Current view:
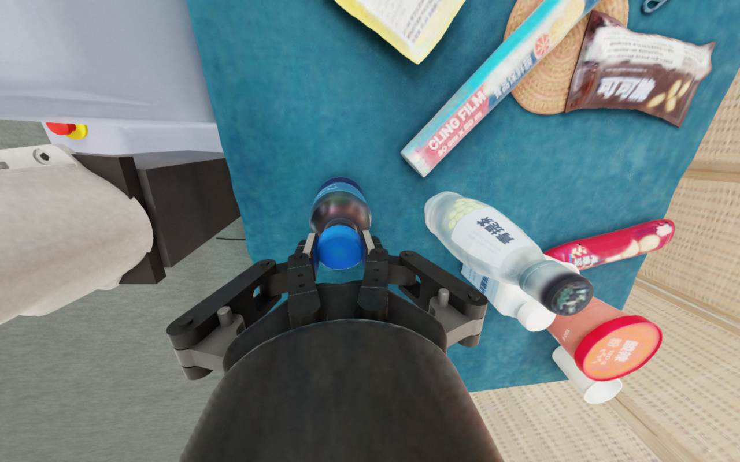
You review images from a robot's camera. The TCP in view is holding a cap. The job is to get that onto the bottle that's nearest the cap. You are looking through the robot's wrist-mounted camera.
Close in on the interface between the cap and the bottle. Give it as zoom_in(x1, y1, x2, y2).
zoom_in(300, 180, 400, 280)
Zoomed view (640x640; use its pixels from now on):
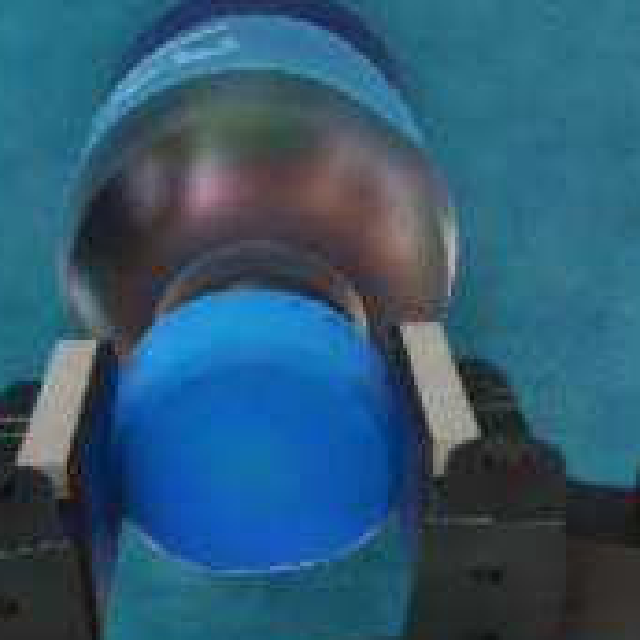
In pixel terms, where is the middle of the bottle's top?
[259, 377]
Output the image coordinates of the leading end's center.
[255, 410]
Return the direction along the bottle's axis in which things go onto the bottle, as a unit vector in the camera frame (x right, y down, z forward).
[-0.11, -0.37, 0.92]
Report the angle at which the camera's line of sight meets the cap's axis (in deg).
31 degrees
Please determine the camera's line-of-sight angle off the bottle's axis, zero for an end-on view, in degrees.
23 degrees
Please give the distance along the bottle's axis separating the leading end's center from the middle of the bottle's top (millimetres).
5.8 mm
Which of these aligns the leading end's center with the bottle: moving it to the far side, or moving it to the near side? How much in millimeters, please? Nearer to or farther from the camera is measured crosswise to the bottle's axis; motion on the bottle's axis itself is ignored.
Near side, 1.9 mm
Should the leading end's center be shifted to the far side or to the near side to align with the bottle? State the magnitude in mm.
Near side, 1.9 mm
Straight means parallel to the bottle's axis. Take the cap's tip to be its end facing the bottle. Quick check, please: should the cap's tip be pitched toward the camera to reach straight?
No
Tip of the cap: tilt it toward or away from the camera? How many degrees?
Away, 7°
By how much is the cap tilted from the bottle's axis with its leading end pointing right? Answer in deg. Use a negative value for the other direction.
-1
